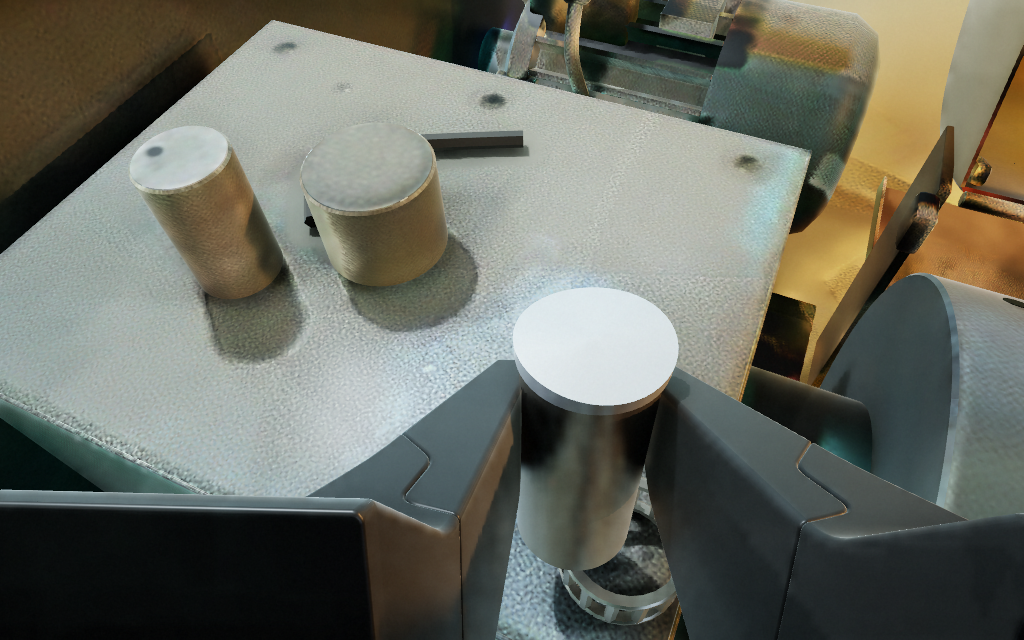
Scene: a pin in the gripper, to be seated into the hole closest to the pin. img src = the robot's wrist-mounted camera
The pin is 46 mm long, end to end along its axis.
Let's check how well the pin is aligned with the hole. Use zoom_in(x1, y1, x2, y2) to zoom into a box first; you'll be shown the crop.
zoom_in(380, 260, 760, 640)
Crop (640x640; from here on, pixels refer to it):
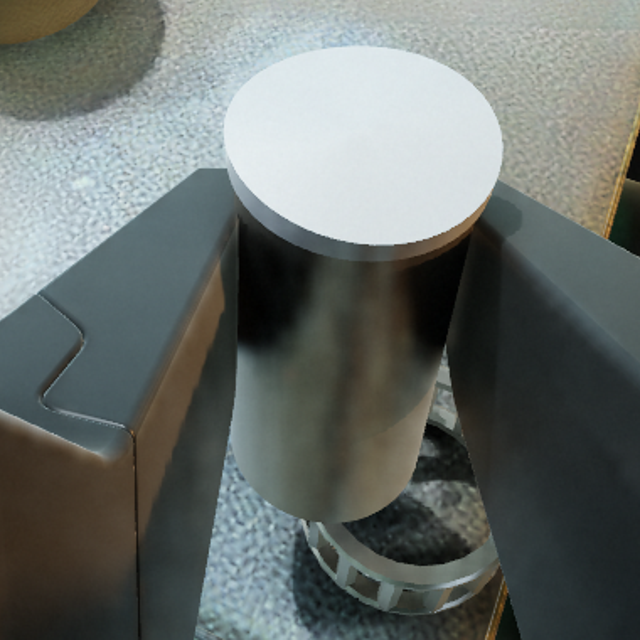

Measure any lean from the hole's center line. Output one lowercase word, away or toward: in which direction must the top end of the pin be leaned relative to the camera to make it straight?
toward

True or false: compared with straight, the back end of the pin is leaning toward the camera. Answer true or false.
false
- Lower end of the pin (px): (324, 436)
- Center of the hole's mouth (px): (415, 466)
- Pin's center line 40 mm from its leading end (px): (355, 181)
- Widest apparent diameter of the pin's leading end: 189 px
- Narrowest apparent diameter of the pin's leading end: 167 px
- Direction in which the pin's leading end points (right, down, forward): [0.00, 0.72, 0.69]
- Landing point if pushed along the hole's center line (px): (322, 450)
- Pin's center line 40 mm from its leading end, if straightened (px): (345, 259)
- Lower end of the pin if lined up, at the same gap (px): (420, 452)
